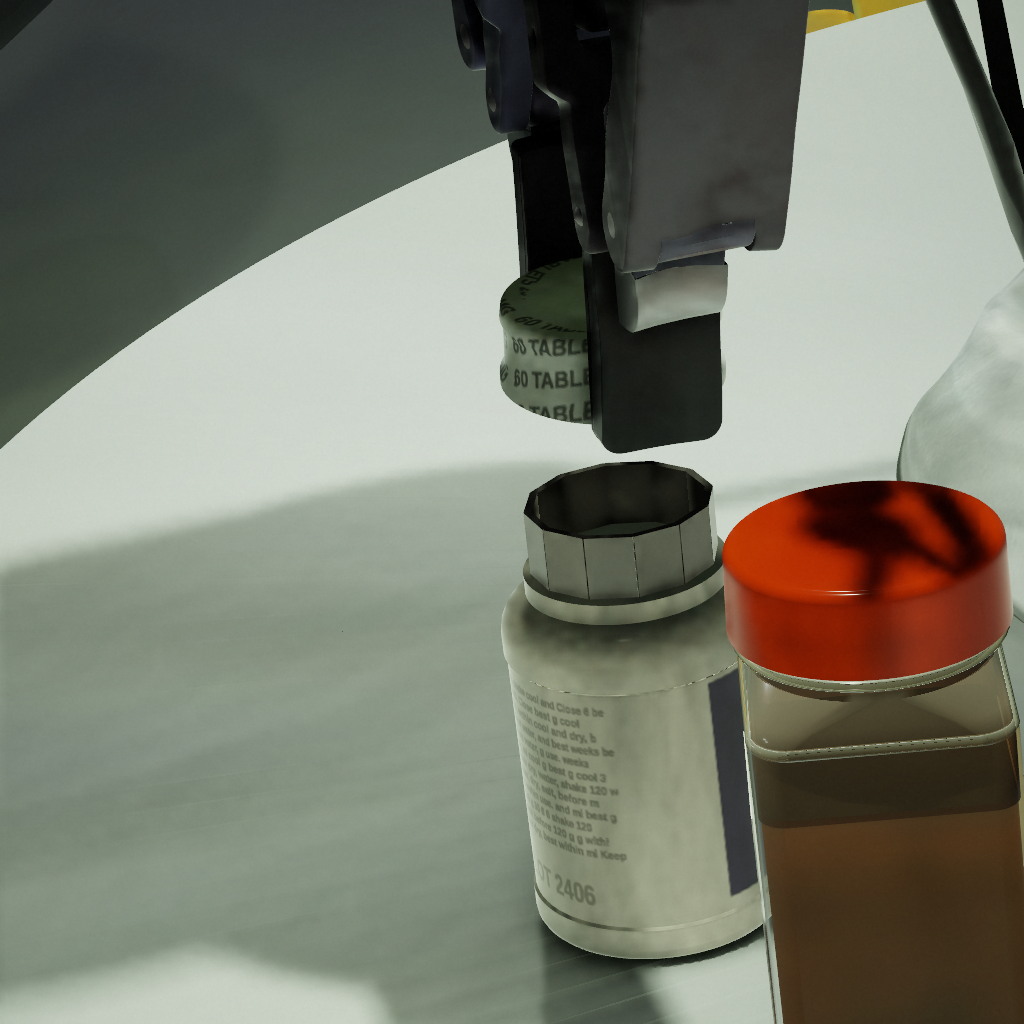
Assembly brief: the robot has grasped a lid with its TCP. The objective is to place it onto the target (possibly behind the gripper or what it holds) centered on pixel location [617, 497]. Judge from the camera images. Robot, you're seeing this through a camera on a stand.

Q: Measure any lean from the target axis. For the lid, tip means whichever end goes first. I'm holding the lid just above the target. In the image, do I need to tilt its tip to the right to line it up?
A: Yes
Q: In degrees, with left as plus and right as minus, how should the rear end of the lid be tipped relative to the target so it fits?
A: +4°
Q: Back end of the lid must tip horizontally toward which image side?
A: Left
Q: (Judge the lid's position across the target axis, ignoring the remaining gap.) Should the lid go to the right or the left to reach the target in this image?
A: The left
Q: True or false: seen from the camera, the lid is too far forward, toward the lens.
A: False
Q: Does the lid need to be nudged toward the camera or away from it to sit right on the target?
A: Toward it
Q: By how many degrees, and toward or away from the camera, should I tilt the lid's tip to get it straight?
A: 3 degrees, toward the camera.
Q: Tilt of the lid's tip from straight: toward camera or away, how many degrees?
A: Away, 3°
